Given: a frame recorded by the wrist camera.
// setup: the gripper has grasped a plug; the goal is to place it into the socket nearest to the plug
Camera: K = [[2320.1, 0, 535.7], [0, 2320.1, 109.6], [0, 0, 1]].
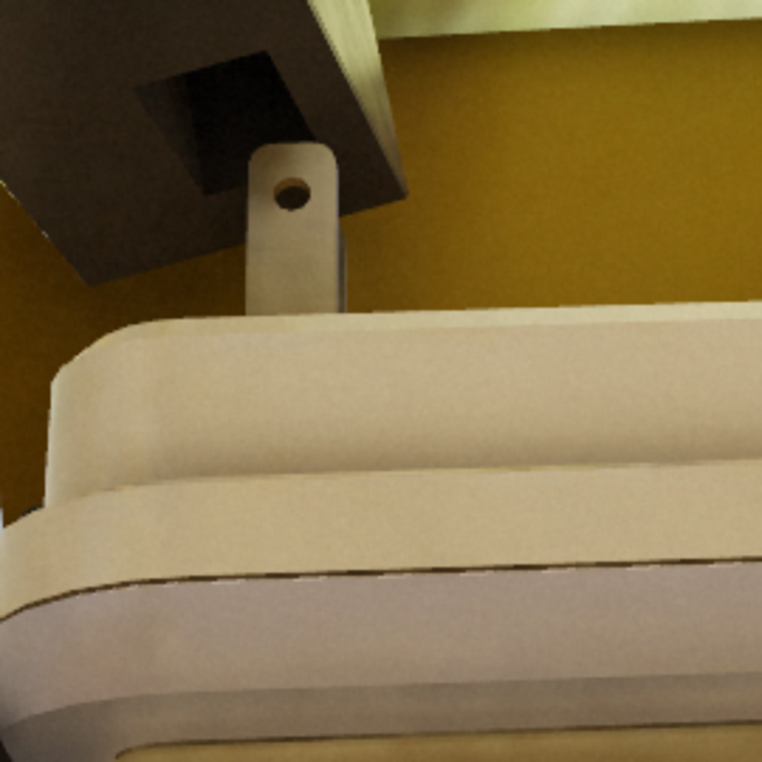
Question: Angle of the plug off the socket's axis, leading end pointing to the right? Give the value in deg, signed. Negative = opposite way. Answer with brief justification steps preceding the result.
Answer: Leading end at (299, 185)
30 mm back along its center line: (295, 566)
If it were straight, that would be at (367, 551)
The difference has a component of 73.1 px to the left
At about 14.36 px/mm, that's 73.1 / 14.36 = 5.1 mm
Its back end leans asin(5.1 / 30) = 10° that way, so its leading end points to the right
Answer: 10
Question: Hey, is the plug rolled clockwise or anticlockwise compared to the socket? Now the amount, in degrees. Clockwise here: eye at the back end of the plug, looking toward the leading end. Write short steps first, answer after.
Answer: Across its leading end, its midline runs from (258, 187) to (340, 184)
Matched to the socket, that would run from (259, 190) to (339, 181)
So it's rolled about 11° clockwise
Answer: clockwise, 11°
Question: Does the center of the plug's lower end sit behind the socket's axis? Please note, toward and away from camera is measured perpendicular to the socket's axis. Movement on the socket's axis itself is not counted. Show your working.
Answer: Leading end at (299, 185), socket at (233, 126)
Gap along the axis ≈ 4.2 mm
Pushed straight in, it lands at (290, 139)
Its miss has a component of 22.8 px away from the viewer
Scale that way ≈ 6.75 px/mm
Offset = 22.8 / 6.75 = 3.4 mm
Answer: yes
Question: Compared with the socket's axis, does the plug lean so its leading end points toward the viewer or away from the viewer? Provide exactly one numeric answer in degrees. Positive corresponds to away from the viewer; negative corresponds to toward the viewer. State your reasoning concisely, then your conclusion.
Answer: If it were straight, the plug would be seen about 60° from end-on
It's seen about 63° from end-on
Its back end leans 63 - 60 = 3° away from the viewer, so its leading end points toward the viewer
Answer: -3
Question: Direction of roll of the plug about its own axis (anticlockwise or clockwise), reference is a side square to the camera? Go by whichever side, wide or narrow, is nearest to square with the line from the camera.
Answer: anticlockwise
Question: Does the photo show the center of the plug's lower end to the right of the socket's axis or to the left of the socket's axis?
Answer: right
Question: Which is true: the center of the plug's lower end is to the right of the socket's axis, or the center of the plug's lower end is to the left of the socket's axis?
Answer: right
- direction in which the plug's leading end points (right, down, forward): [-0.04, -0.88, 0.48]
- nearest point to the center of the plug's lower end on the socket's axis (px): (242, 173)
